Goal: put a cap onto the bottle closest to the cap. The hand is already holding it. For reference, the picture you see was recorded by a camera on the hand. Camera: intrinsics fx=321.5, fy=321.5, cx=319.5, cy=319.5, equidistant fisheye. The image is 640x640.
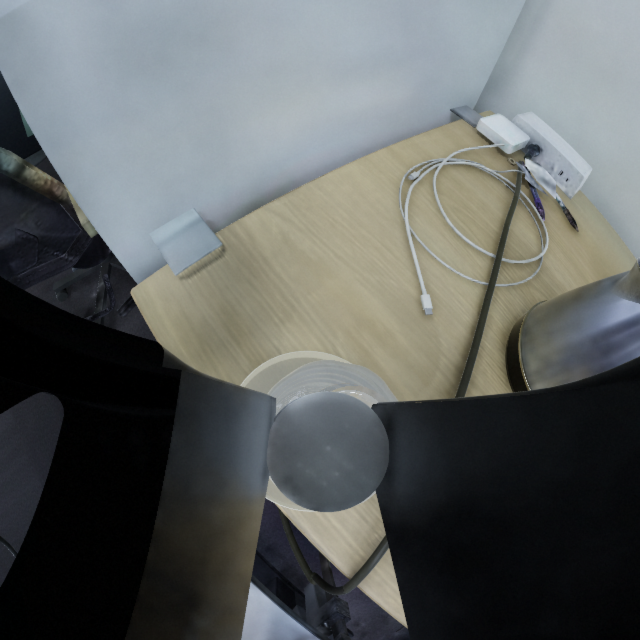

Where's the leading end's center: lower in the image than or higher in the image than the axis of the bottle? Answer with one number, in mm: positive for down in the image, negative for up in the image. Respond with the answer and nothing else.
+5.3
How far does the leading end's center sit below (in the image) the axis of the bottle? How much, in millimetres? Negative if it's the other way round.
+5.3
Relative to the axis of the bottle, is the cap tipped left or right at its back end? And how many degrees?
0°
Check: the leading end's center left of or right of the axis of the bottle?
Left
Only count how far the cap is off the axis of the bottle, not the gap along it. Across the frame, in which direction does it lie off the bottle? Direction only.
left
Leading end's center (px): [323, 450]
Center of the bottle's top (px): [355, 429]
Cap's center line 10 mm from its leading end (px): [328, 452]
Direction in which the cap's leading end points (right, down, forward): [-0.09, 0.36, 0.93]
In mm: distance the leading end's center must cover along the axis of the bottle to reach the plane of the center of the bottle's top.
Unclear when looking along the axis: probably 6 to 17 mm. A look from the side would help.
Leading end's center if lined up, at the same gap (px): [361, 428]
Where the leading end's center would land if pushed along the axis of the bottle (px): [320, 449]
